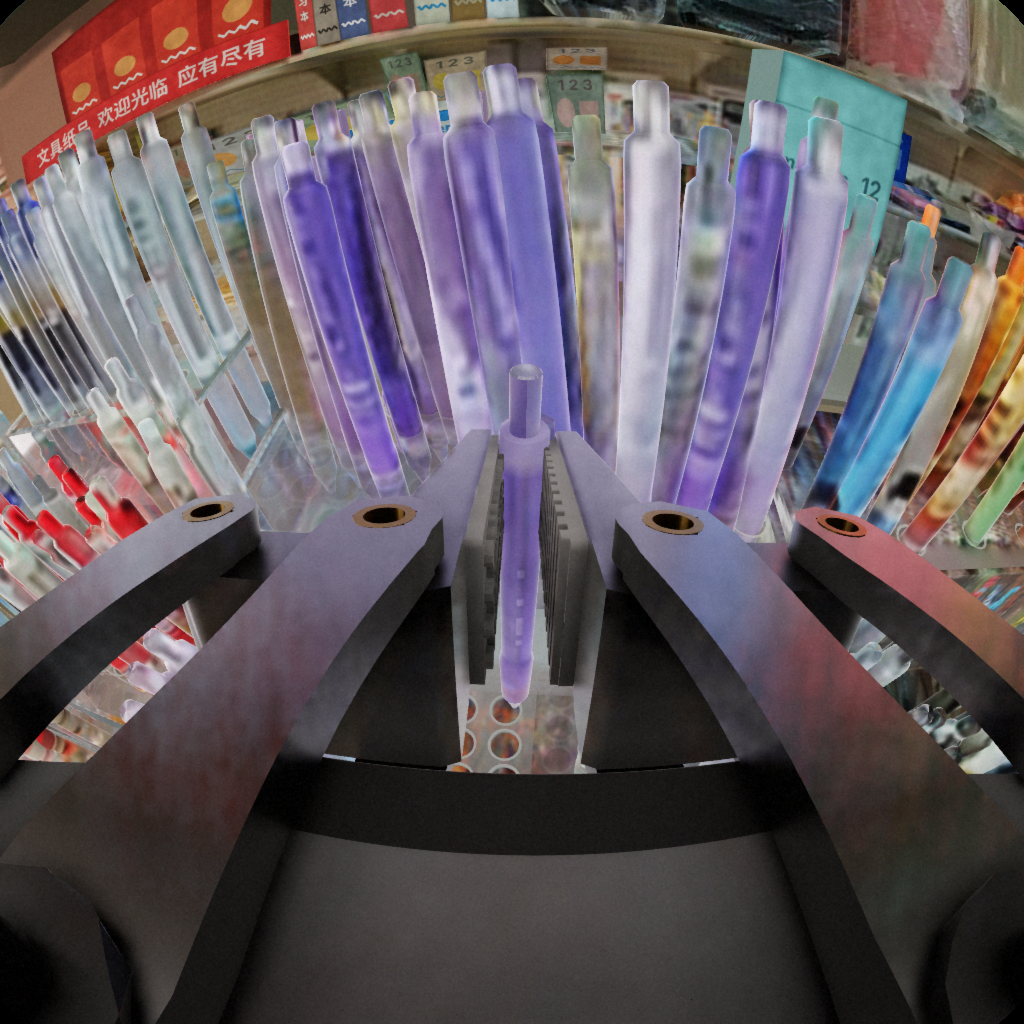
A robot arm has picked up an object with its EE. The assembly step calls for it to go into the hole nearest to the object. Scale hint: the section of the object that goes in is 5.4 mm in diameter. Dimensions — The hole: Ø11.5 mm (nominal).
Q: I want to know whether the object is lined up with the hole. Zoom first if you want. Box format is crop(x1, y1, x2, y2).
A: crop(450, 650, 550, 750)
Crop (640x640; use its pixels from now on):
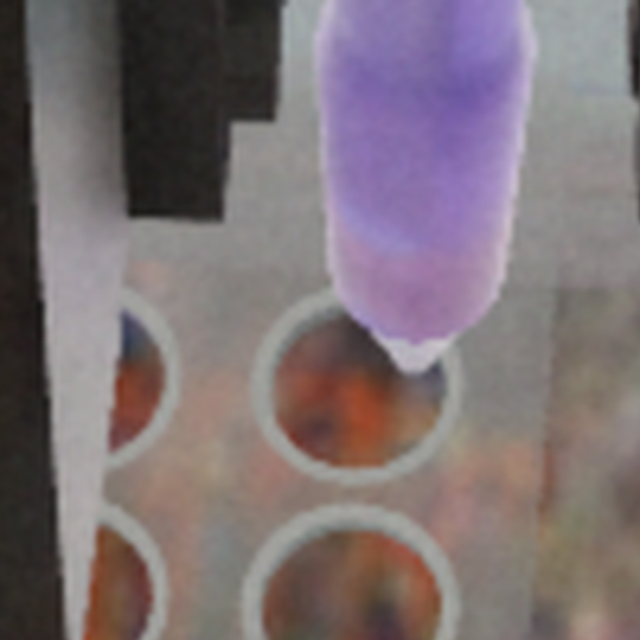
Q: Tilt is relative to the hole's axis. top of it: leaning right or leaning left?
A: right
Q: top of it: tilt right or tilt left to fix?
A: left
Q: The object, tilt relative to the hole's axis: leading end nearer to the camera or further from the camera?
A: Nearer
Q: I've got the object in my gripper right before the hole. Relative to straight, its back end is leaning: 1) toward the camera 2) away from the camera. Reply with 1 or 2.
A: 2
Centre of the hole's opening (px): [357, 384]
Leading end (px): [413, 365]
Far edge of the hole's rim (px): [340, 301]
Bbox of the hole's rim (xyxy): [267, 300, 446, 468]
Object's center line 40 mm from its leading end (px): [424, 77]
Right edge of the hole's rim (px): [445, 367]
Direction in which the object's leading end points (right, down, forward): [-0.01, 0.71, 0.70]
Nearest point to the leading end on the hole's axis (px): [352, 366]
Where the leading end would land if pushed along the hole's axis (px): [416, 383]
